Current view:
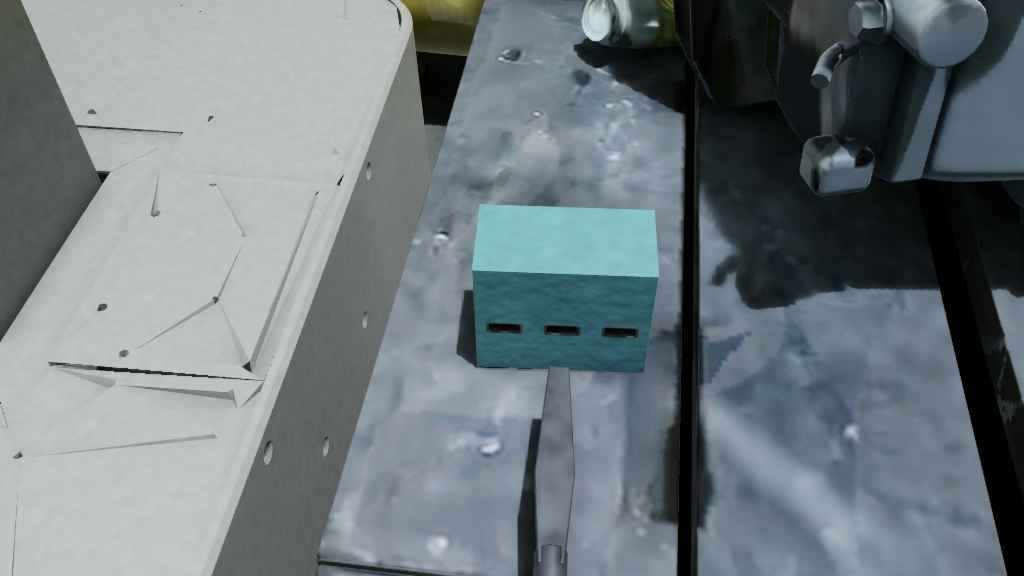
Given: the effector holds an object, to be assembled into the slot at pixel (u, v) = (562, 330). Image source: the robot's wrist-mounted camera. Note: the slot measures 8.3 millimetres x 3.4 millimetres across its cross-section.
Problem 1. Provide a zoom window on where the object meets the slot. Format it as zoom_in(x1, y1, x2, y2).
zoom_in(440, 230, 650, 440)
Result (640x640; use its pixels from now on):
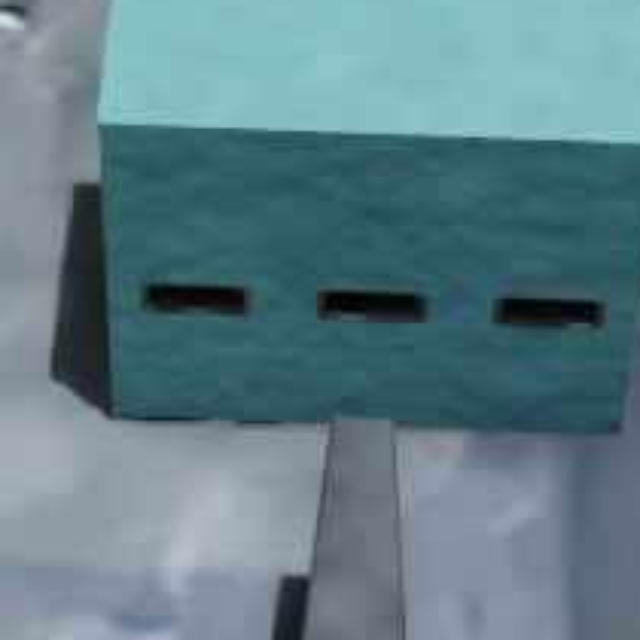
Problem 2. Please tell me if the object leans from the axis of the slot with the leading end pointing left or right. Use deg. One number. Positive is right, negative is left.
1
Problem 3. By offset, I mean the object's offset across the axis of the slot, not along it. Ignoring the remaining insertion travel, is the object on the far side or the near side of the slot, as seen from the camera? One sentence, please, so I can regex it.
It is on the near side.
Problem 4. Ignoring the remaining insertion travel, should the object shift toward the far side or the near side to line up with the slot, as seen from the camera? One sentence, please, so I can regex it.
It should shift toward the far side.
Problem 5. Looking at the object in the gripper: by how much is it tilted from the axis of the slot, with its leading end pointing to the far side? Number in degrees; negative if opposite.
-1
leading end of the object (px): (362, 419)
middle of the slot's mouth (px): (372, 306)
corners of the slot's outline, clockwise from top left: (324, 291), (421, 295), (419, 321), (323, 317)
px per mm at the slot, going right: 11.6
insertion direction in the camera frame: [0.06, -0.73, 0.69]
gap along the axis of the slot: 19 mm
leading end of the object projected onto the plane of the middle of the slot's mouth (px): (368, 240)
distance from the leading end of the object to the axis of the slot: 9 mm
